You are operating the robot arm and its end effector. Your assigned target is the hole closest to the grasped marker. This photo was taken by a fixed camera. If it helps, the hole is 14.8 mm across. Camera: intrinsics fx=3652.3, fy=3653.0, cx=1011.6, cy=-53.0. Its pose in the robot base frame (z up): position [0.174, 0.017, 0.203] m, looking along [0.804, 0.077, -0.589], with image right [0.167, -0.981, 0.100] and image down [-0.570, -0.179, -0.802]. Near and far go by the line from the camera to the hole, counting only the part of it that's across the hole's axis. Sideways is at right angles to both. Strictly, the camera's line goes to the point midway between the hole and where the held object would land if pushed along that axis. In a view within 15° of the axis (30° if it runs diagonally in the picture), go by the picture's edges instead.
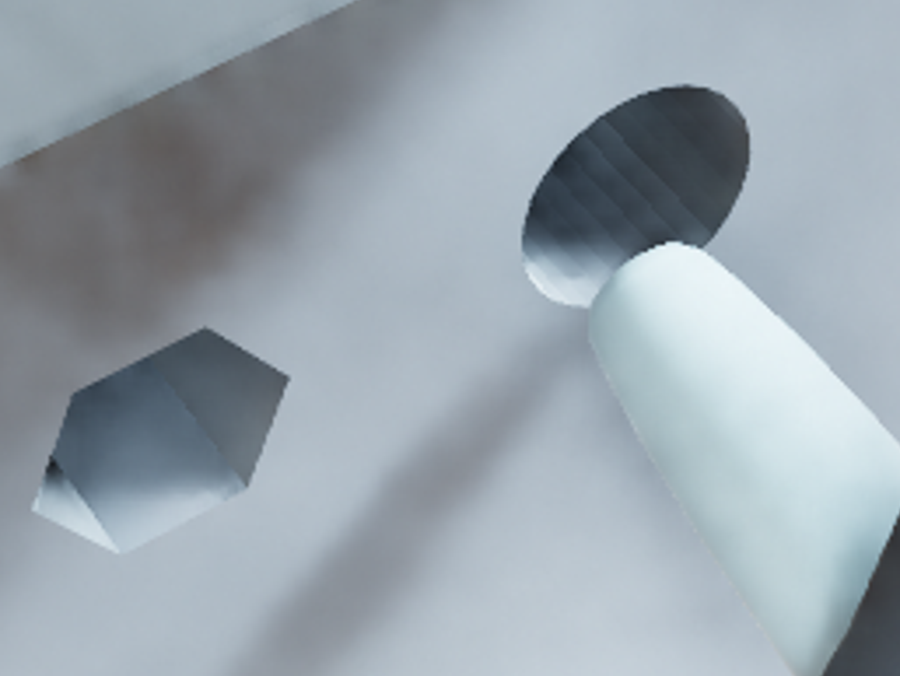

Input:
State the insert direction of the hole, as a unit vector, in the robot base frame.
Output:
[0.69, 0.72, 0.00]

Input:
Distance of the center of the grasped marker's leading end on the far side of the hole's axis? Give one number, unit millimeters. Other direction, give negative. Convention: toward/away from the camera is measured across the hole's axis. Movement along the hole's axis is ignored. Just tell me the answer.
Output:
1

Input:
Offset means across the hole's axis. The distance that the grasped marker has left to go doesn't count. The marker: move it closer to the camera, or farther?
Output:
Closer

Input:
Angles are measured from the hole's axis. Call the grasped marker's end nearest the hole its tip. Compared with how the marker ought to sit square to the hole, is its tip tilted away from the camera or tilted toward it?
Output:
Toward it

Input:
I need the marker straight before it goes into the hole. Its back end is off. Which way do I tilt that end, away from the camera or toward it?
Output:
Toward the camera.

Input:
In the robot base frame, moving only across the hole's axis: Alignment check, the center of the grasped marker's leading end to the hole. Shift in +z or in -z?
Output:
+z

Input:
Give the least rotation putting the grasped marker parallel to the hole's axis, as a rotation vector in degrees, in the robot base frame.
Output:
[-11, 11, -5]

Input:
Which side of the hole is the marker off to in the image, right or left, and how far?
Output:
Left, 3 mm

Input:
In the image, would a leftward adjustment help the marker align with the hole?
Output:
No

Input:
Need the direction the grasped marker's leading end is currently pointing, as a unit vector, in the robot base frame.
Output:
[0.60, 0.75, 0.27]
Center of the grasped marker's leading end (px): (632, 277)
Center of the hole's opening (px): (638, 197)
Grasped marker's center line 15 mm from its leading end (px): (791, 482)
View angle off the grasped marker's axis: 68°
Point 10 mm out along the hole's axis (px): (736, 302)
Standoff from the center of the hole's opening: 3 mm
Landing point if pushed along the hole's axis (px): (606, 248)
